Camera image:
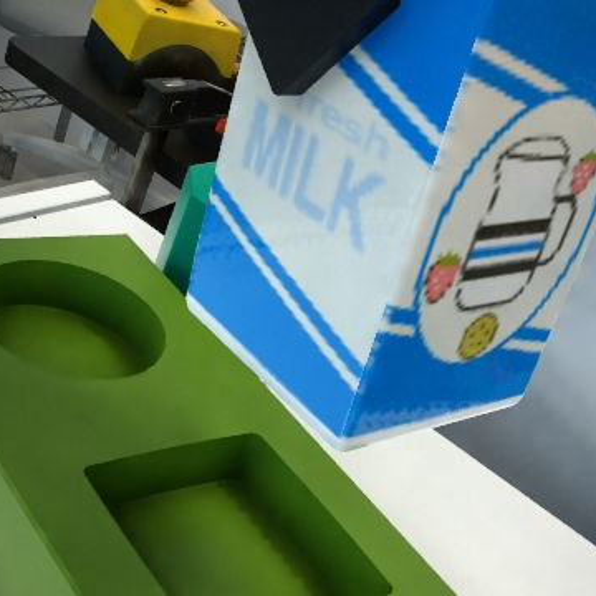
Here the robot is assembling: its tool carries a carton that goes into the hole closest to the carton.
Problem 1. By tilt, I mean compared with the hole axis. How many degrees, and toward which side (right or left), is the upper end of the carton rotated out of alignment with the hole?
7° to the left

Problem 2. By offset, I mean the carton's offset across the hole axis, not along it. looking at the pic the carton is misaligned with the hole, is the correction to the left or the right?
to the left

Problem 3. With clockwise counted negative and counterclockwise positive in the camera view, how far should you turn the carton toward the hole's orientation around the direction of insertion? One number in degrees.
+2°

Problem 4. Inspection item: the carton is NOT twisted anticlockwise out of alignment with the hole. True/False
True

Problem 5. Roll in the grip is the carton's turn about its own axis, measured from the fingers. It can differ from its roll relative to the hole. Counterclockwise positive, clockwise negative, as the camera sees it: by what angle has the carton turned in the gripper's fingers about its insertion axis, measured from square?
-2°

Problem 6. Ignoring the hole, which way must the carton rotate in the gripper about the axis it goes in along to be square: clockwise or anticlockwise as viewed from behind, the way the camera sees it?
anticlockwise

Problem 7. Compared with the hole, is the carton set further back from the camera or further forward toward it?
Further back

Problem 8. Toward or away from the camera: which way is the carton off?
Away from the camera

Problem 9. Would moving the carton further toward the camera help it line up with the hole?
Yes
